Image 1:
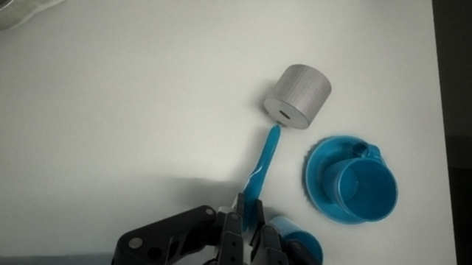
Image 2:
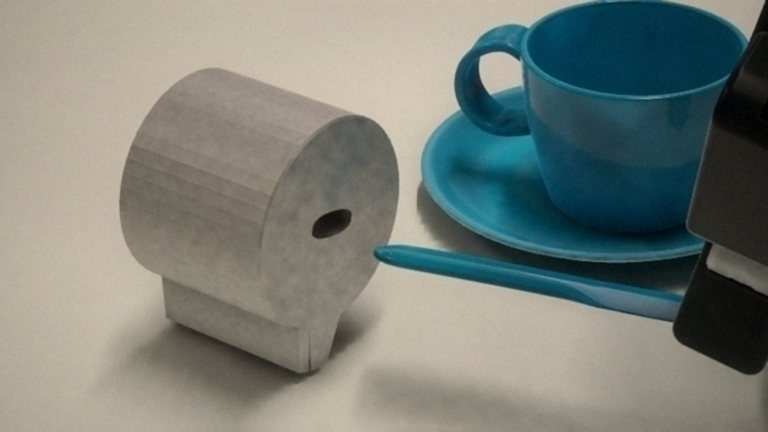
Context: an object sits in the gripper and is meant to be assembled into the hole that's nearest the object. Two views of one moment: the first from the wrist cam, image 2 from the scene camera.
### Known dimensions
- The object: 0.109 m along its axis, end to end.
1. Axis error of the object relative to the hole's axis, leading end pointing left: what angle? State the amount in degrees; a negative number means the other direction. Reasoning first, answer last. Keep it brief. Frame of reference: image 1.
Leading end at x=277, y=125
50 mm back along its center line: x=260, y=171
If it were straight, that would be at x=250, y=165
The difference has a component of 11.7 px right
At about 1.03 px/mm, that's 11.7 / 1.03 = 11.4 mm
Its back end leans asin(11.4 / 50) = 13° that way, so its leading end points left
Final answer: 13
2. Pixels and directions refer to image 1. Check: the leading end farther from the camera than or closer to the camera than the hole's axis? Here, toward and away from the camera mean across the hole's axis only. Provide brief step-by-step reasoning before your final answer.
Image 1: leading end at x=277, y=125, hole at x=284, y=114
Image 2: leading end at x=376, y=251, hole at x=332, y=223
Let g be the gap along the axis, d the offset away from image 1's camera, and s the offset to the right in image 1
s ≈ 0.4 mm
In image 1 it looks 12.7 mm out along the axis: 0.93 g + 0.37 d = 12.7
In image 2 it looks 2.4 mm across the axis (down is positive): 0.71 d - 0.7 s = 2.4
Solving: g = 12.2 mm, d = 3.8 mm
Final answer: farther
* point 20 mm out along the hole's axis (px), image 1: x=274, y=130
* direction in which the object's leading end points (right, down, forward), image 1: [0.38, -0.91, 0.18]
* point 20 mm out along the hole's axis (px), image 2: x=400, y=249
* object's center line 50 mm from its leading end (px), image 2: x=578, y=289
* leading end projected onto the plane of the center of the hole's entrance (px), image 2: x=334, y=235
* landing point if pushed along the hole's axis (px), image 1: x=284, y=116
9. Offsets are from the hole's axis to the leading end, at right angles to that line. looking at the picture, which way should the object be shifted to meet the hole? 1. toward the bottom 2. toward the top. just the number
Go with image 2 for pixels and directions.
2
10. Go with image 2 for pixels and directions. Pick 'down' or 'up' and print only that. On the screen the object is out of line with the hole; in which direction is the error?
down
